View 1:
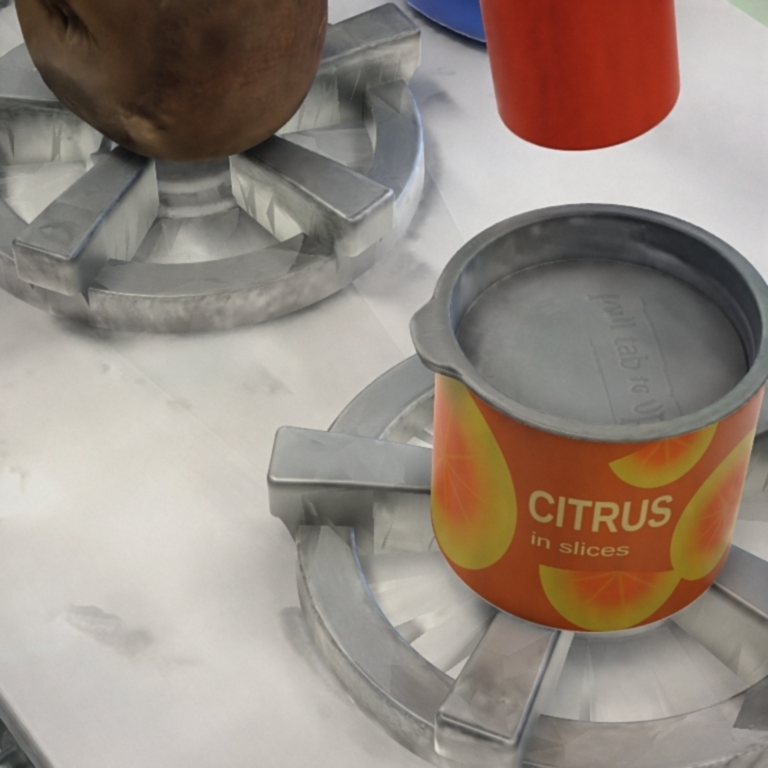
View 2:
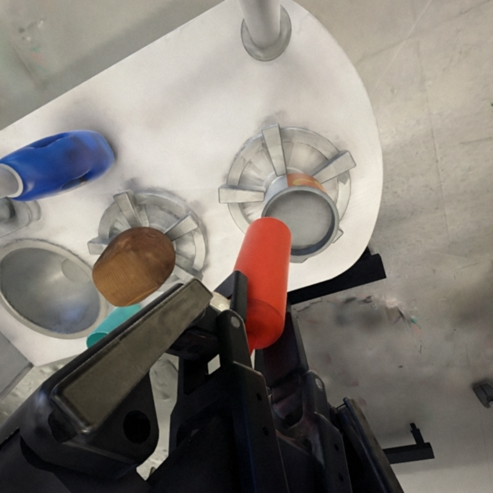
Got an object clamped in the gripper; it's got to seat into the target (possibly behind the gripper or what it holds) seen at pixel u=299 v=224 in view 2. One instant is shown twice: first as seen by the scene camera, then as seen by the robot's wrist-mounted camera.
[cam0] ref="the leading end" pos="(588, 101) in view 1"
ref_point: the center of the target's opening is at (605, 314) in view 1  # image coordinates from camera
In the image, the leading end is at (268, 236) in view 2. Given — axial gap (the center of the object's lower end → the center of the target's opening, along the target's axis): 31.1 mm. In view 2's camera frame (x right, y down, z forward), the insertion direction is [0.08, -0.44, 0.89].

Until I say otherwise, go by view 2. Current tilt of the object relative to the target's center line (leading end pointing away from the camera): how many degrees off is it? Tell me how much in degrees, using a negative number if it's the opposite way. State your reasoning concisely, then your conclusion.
Leading end at (268, 236)
50 mm back along its center line: (259, 280)
If it were straight, that would be at (267, 270)
The difference has a component of 9.6 px farther from the camera
At about 1.42 px/mm, that's 9.6 / 1.42 = 6.8 mm
Its back end leans asin(6.8 / 50) = 8° that way, so its leading end points closer to the camera
Final answer: -8
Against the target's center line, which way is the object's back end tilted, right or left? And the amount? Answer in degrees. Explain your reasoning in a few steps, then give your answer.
Leading end at (268, 236)
50 mm back along its center line: (259, 280)
If it were straight, that would be at (267, 270)
The difference has a component of 9.9 px left
At about 1.65 px/mm, that's 9.9 / 1.65 = 6.0 mm
Its back end leans asin(6.0 / 50) = 7° that way, so its leading end points right
Final answer: 7° left
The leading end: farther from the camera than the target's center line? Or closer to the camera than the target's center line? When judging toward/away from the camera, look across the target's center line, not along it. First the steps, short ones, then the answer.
View 2: leading end at (268, 236), target at (299, 224)
View 1: leading end at (588, 101), target at (605, 314)
Let g be the gap along the axis, d the offset away from view 2's camera, and s the offset to the right in view 2
s ≈ -24.8 mm
In view 2 it looks 3.4 mm out along the axis: 0.38 g + 0.92 d + 0.12 s = 3.4
In view 1 it looks 39.3 mm out along the axis: 0.73 g - 0.35 d - 0.59 s = 39.3
Solving: g = 31.0 mm, d = -5.9 mm
Final answer: closer
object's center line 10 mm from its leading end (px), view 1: (583, 55)
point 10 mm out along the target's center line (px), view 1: (609, 275)
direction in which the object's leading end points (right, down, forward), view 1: [0.17, 0.73, 0.66]
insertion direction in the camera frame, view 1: [0.00, 0.70, 0.72]
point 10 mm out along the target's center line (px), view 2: (300, 229)
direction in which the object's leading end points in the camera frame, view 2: [0.18, -0.56, 0.81]
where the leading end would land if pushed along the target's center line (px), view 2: (269, 221)
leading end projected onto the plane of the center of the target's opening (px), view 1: (576, 226)
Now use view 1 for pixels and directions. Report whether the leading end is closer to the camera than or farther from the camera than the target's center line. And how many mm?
24.4 mm farther
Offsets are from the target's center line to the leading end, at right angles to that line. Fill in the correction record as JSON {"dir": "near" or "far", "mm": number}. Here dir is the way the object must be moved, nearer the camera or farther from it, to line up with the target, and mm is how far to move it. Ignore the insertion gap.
{"dir": "near", "mm": 24.4}
